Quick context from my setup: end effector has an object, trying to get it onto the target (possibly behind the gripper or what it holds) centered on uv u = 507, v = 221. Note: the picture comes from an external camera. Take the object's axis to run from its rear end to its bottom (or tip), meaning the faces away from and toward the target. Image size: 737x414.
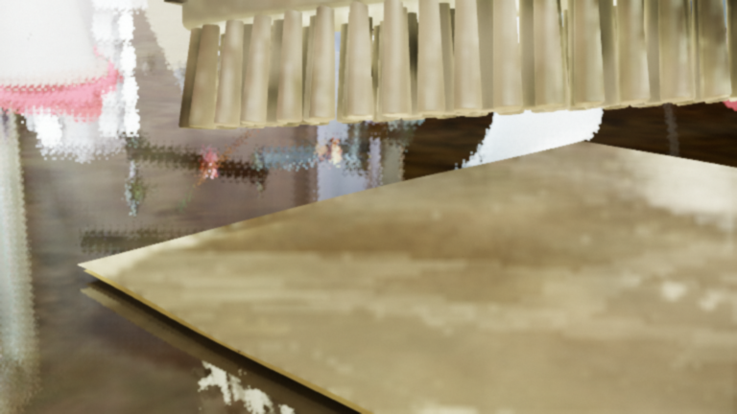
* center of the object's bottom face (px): [451, 116]
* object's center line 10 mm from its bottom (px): [449, 60]
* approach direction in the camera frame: [-0.01, 0.96, 0.28]
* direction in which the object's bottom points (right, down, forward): [0.05, 1.00, 0.06]
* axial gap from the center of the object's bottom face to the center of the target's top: 25 mm
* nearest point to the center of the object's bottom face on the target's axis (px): [513, 99]
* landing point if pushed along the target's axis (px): [447, 249]
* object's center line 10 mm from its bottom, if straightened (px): [453, 60]
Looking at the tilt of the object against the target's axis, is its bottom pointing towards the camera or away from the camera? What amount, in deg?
12 deg towards
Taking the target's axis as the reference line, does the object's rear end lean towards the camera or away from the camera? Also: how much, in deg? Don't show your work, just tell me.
12 deg away
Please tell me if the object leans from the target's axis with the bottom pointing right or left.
right
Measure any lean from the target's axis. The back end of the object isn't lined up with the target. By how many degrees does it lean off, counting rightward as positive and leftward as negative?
-5°
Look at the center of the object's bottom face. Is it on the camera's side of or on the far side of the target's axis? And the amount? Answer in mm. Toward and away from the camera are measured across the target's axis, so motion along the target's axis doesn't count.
20 mm to the camera's side
